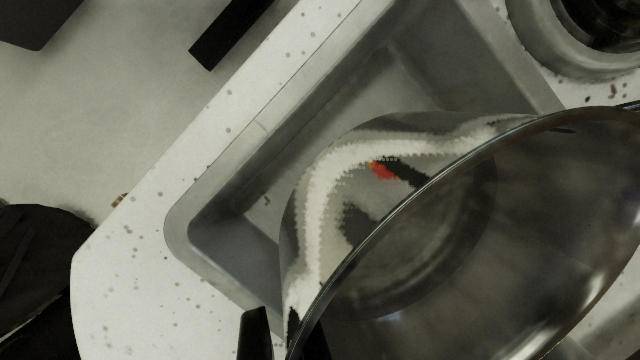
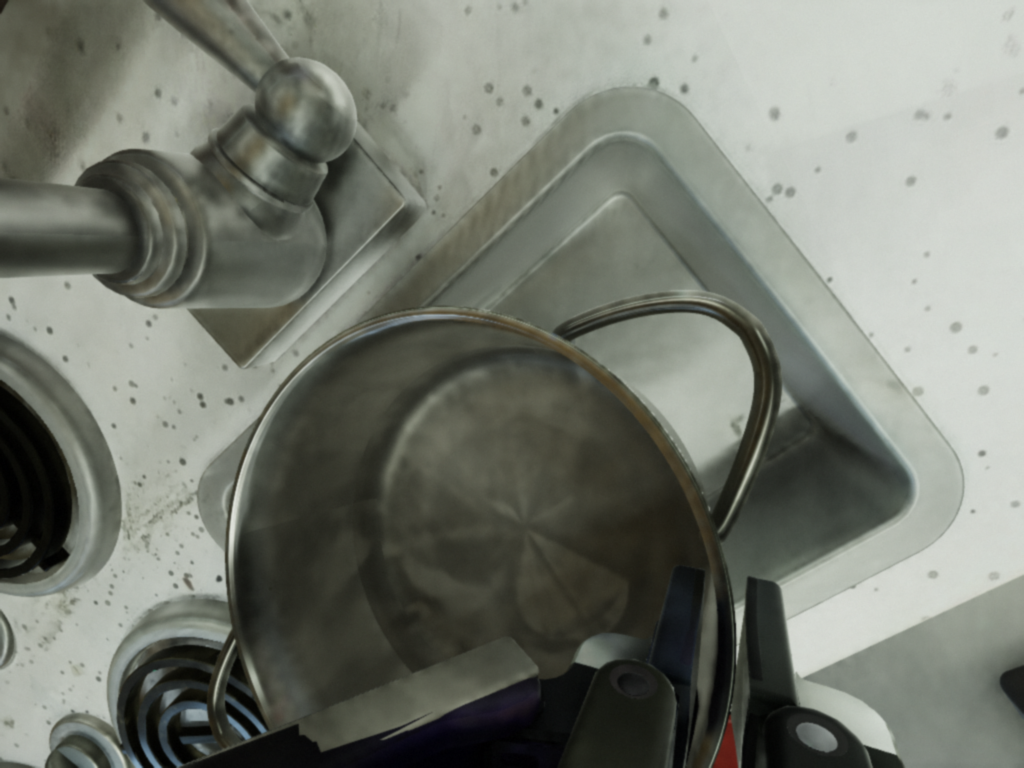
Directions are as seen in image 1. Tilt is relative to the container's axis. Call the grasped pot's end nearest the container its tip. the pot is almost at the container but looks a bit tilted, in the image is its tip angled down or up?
its tip is angled up.
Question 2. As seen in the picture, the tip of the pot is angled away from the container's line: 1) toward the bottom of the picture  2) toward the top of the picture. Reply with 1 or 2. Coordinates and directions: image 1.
2
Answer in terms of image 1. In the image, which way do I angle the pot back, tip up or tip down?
Tip down
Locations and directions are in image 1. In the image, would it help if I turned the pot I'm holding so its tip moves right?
Yes
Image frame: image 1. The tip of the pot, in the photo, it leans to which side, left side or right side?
left
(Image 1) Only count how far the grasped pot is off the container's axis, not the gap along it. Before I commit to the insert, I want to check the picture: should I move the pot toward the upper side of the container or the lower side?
Move it toward the upper side in the picture.
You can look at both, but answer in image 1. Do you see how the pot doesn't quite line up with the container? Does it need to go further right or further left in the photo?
It needs to go further right.
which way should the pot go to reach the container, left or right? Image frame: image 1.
right
